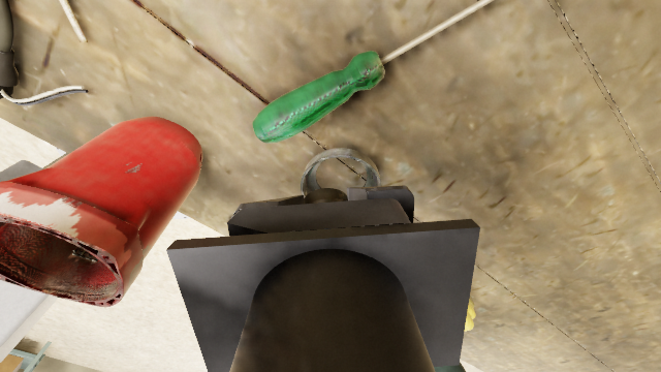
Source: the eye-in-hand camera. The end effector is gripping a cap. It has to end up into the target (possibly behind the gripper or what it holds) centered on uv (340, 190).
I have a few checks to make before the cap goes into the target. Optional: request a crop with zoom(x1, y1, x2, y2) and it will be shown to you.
zoom(250, 120, 450, 320)
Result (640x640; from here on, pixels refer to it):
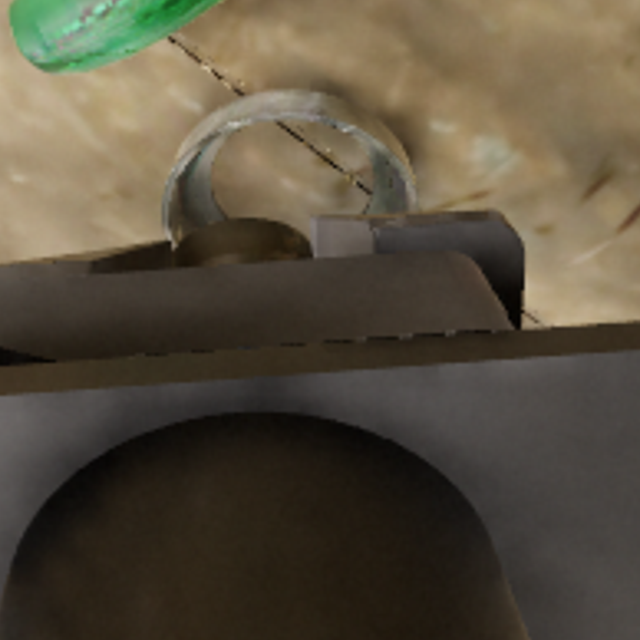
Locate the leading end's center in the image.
(242, 256)
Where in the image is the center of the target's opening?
(290, 224)
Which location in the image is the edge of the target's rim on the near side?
(299, 120)
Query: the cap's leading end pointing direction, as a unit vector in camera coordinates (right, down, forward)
[-0.06, -0.82, 0.57]
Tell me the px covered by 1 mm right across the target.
4.1
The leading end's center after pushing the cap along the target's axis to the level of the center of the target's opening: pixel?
(247, 207)
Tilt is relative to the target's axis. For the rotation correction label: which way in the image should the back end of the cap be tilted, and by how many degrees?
Left, 7.4°
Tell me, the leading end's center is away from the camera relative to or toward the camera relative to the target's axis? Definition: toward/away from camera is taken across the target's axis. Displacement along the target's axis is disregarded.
toward
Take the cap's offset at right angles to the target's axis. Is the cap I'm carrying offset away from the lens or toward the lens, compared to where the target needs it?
It's offset toward the lens.
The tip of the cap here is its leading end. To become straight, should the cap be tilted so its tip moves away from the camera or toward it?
It should be tilted so its tip moves away from the camera.
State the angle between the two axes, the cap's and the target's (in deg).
18.3
